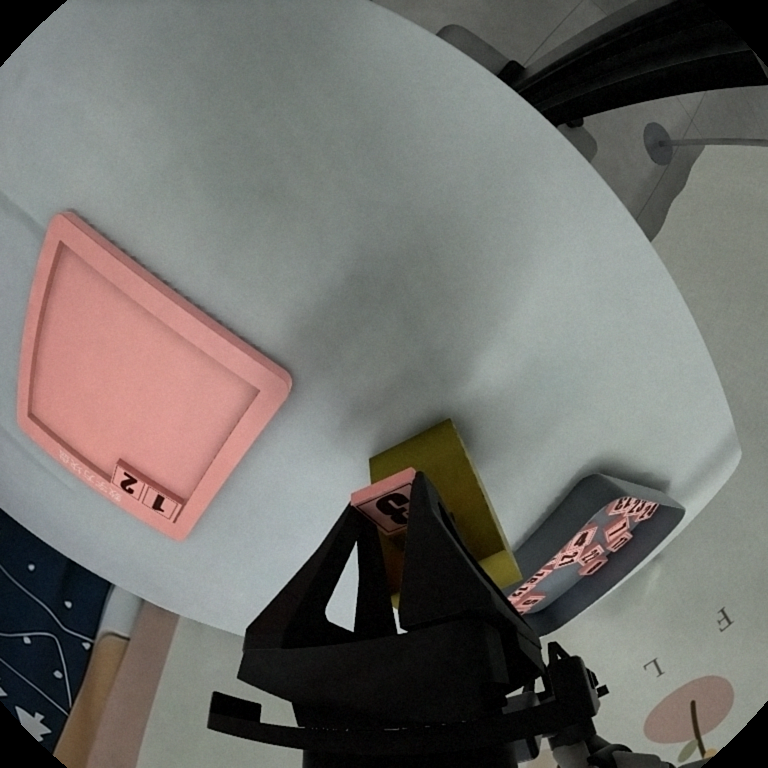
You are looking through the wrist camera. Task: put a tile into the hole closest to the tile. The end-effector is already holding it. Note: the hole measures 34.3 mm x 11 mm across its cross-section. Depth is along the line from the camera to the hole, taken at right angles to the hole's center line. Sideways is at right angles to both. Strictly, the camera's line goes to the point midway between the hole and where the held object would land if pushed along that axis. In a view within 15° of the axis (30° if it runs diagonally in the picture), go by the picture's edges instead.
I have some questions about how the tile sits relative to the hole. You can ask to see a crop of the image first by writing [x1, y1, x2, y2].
[360, 470, 500, 610]
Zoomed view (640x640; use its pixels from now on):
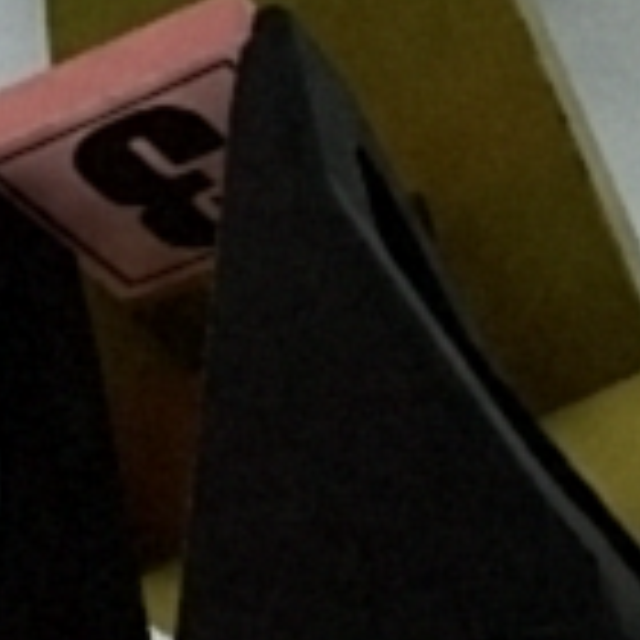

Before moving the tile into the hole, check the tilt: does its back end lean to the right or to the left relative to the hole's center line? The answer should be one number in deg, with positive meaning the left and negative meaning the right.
4

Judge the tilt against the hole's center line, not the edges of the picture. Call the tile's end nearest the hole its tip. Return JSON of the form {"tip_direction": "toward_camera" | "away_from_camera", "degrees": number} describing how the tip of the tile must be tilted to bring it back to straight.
{"tip_direction": "toward_camera", "degrees": 3}

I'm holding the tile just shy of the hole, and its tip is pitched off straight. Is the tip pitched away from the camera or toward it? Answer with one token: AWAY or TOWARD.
AWAY

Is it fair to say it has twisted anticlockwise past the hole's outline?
No

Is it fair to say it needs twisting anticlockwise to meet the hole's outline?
Yes

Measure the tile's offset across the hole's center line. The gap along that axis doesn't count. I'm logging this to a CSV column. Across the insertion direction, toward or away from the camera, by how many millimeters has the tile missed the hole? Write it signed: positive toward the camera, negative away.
-4.1

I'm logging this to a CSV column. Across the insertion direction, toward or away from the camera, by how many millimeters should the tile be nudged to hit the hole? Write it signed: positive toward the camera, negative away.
4.1
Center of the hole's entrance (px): (281, 295)
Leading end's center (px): (249, 225)
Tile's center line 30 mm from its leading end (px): (92, 76)
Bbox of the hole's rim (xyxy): [129, 188, 446, 396]
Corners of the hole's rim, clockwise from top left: (129, 313), (421, 188), (446, 270), (139, 396)
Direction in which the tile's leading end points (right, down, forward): [0.52, 0.69, 0.50]
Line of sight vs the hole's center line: 40 degrees
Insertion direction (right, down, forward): [0.49, 0.75, 0.44]
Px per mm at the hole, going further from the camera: 7.3
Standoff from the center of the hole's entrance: 0.69 cm
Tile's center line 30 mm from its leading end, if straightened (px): (101, 53)
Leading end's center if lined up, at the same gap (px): (252, 262)
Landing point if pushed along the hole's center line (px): (278, 258)
